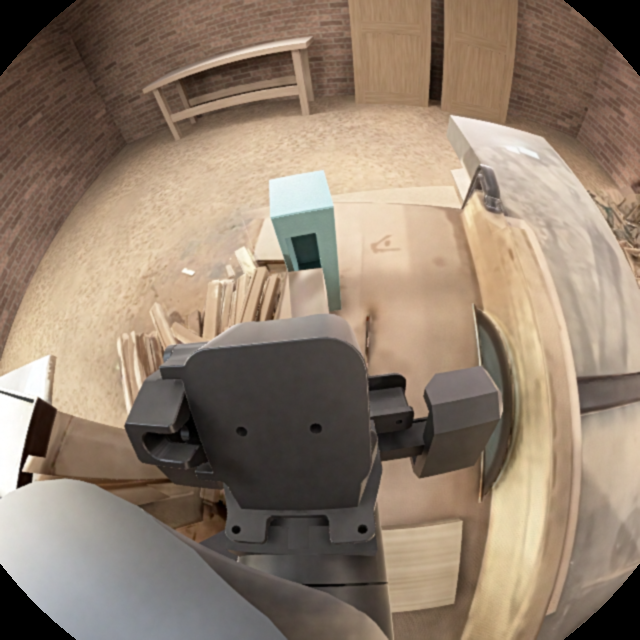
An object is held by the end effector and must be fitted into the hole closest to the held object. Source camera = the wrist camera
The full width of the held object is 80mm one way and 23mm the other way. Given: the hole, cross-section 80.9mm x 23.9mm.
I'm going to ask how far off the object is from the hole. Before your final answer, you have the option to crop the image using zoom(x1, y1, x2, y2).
zoom(230, 200, 380, 350)
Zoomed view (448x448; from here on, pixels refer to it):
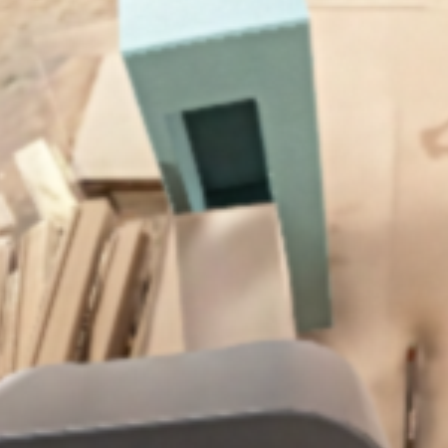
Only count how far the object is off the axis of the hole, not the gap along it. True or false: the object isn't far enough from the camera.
True
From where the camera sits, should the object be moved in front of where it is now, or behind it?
behind
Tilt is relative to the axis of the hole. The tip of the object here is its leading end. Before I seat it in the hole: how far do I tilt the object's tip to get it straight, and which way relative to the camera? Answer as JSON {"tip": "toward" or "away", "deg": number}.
{"tip": "away", "deg": 19.7}
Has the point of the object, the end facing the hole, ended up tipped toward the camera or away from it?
Toward the camera
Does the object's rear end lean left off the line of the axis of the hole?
yes
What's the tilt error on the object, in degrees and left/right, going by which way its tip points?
2.8° right
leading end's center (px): (241,252)
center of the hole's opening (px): (232,201)
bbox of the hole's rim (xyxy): [163, 97, 284, 281]
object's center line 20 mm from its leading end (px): (248,325)
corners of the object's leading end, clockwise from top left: (173,215), (275,203), (289,278), (217,286)
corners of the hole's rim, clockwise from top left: (163,114), (257,97), (284,268), (213,281)
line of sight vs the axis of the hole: 52.2°
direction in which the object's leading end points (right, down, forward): [-0.10, -0.99, 0.12]
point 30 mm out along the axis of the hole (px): (244,288)
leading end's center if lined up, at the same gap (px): (241,262)
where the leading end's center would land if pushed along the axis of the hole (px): (232,190)
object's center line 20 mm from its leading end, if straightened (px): (250,315)
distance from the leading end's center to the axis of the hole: 5.2 mm
